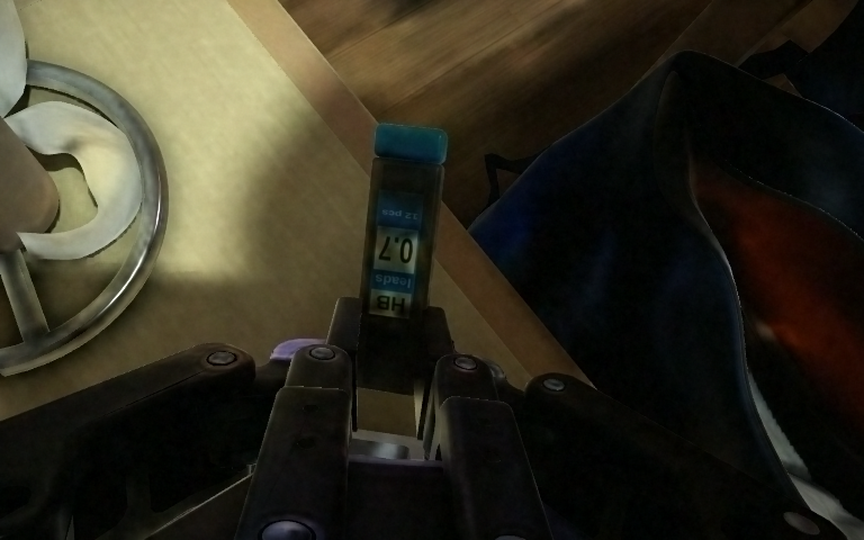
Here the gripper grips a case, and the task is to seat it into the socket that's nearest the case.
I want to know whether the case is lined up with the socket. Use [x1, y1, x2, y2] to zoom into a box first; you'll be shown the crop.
[200, 120, 620, 540]
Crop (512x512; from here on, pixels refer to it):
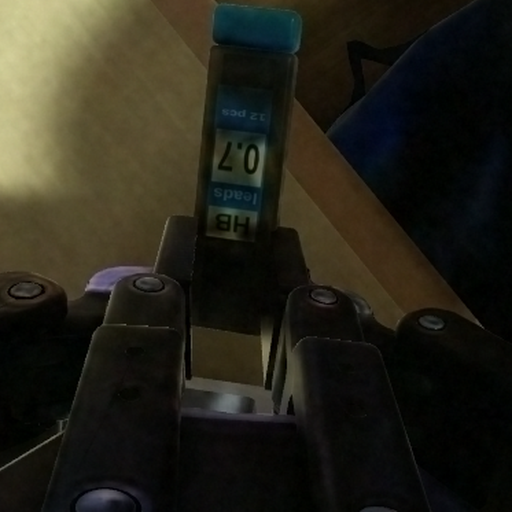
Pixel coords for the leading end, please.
(226, 326)
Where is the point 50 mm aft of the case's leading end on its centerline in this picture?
(248, 117)
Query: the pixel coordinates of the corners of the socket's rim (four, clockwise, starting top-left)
(163, 384), (254, 397), (258, 422), (159, 408)
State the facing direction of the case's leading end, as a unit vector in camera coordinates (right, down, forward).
[-0.11, 0.98, 0.15]
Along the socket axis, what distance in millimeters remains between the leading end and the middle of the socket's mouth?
20 mm
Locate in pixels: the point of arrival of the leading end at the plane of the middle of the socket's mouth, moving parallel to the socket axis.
(211, 403)
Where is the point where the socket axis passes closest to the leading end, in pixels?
(224, 325)
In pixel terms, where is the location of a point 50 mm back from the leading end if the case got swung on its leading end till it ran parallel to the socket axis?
(266, 119)
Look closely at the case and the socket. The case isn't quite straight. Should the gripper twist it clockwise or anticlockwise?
anticlockwise
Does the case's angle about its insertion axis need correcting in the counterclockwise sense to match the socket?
Yes.
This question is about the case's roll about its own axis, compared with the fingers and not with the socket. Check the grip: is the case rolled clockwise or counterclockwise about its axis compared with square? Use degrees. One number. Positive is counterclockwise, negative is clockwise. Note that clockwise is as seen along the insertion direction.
-12
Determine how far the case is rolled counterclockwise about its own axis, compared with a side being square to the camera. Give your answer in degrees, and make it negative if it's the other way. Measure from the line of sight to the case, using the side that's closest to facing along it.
-10
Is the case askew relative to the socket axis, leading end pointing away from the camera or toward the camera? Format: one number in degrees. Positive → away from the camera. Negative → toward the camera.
2
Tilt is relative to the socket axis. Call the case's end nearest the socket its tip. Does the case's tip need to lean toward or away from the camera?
It needs to lean toward the camera.
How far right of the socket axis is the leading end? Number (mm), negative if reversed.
0
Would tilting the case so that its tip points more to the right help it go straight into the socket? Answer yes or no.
no
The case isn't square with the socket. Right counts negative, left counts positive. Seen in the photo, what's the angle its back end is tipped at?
5°
